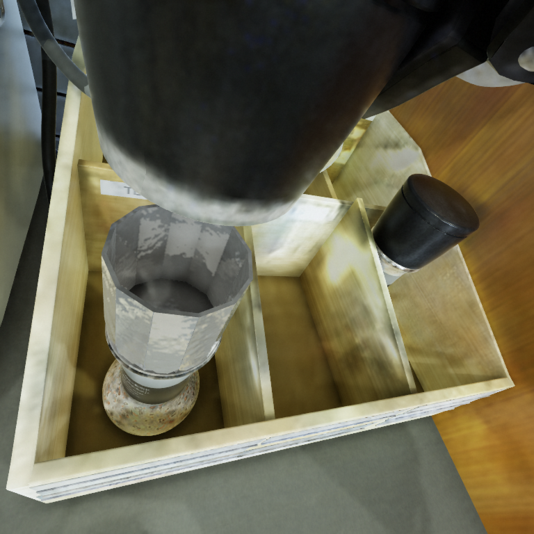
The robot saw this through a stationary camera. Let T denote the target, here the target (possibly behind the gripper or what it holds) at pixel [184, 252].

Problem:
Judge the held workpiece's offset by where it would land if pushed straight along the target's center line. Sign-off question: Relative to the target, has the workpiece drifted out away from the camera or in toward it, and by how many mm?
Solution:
Out away from the camera, 2.2 mm

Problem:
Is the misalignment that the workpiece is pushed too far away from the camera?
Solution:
Yes

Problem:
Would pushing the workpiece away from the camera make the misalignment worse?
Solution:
Yes
